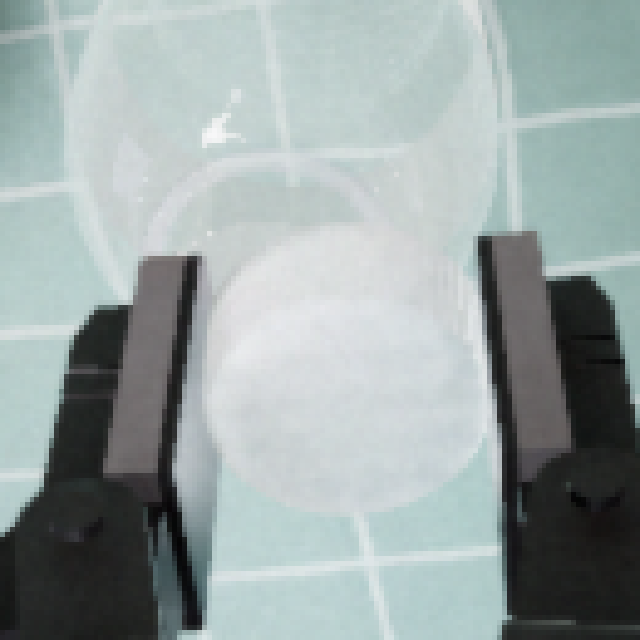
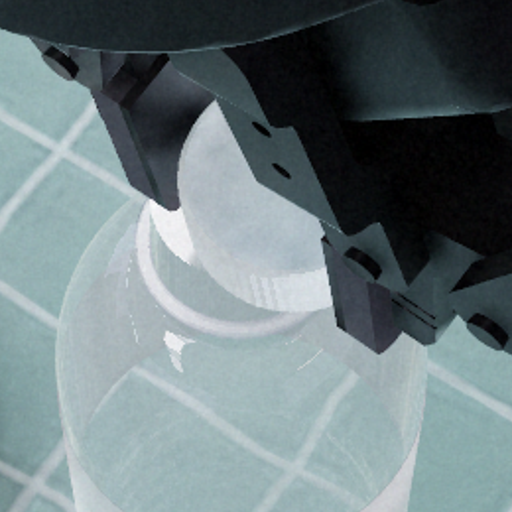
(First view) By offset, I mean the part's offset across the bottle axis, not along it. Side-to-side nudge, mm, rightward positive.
-8.8 mm
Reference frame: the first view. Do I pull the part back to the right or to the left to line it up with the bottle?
left
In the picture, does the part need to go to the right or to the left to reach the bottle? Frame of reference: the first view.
It needs to go to the left.
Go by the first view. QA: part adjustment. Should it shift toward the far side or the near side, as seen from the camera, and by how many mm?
Far side, 2.2 mm
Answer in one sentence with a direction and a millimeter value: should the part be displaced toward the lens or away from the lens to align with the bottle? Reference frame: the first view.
It should be displaced 2.2 mm away from the lens.
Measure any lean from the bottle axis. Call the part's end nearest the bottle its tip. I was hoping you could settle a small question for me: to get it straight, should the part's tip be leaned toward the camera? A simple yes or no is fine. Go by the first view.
No
